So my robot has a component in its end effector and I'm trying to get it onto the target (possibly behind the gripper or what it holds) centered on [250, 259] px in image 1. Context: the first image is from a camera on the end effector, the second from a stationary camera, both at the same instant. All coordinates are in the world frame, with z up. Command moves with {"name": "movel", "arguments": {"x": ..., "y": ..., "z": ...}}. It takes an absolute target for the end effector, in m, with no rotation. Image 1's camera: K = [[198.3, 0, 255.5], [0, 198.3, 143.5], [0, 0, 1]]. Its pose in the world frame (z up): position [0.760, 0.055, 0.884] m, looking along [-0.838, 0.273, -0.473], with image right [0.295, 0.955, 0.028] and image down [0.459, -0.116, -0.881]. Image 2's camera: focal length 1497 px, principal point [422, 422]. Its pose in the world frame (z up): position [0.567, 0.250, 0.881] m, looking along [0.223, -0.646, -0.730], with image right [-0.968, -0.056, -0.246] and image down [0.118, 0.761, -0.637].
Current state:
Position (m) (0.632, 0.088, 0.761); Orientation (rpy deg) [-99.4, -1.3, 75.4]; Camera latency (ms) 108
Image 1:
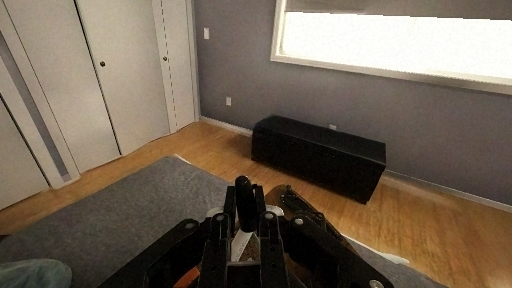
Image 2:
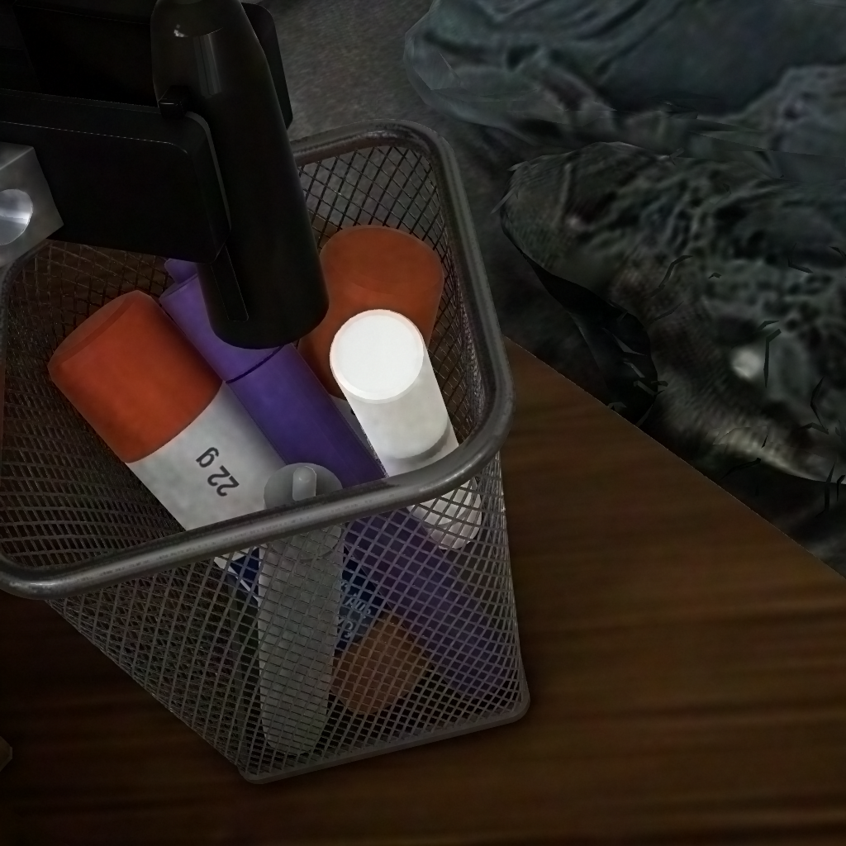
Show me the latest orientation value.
[-99.4, -1.3, 75.4]
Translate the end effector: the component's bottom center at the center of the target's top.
{"name": "movel", "arguments": {"x": 0.640, "y": 0.087, "z": 0.721}}
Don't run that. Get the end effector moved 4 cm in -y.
{"name": "movel", "arguments": {"x": 0.632, "y": 0.048, "z": 0.761}}
